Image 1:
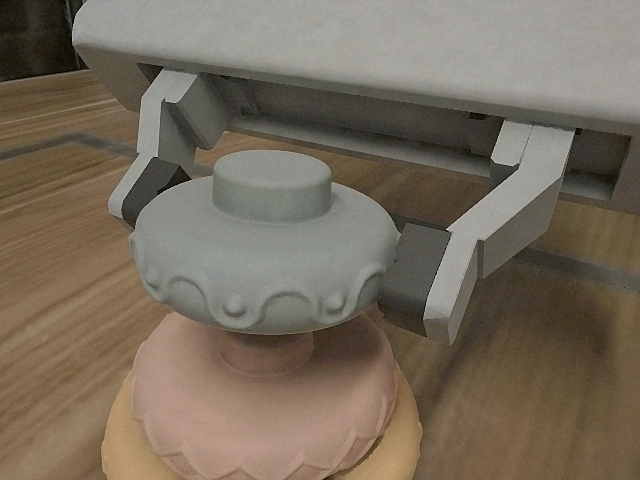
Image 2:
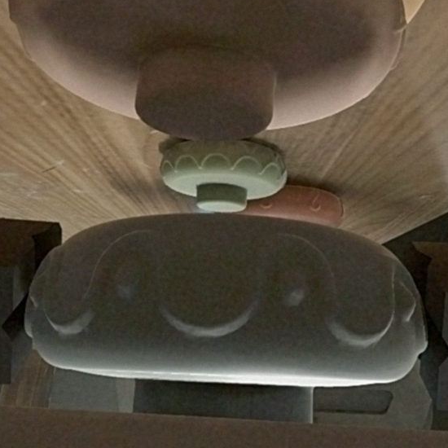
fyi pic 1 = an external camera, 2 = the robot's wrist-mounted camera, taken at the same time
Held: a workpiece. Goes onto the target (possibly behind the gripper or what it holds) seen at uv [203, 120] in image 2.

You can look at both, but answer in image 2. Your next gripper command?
Tilt the workpiece's rear end 4.6° away from the camera, pivoting on its leading end. Move the workpiece 7 mm left and 7 mm toward the camera. Then guide it straight on.
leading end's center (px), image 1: [269, 271]
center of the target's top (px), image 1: [265, 318]
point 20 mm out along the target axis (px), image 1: [264, 256]
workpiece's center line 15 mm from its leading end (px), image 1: [271, 213]
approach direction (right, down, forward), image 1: [-0.03, 0.88, 0.48]
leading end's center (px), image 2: [230, 252]
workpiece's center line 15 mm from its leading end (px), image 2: [225, 357]
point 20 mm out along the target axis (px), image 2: [192, 237]
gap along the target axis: 21 mm
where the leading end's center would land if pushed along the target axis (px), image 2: [237, 135]
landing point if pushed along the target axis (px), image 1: [270, 340]

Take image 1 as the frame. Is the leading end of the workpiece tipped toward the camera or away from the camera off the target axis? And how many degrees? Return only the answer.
3.6° toward

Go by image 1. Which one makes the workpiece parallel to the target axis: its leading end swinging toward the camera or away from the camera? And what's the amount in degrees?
3.6° away
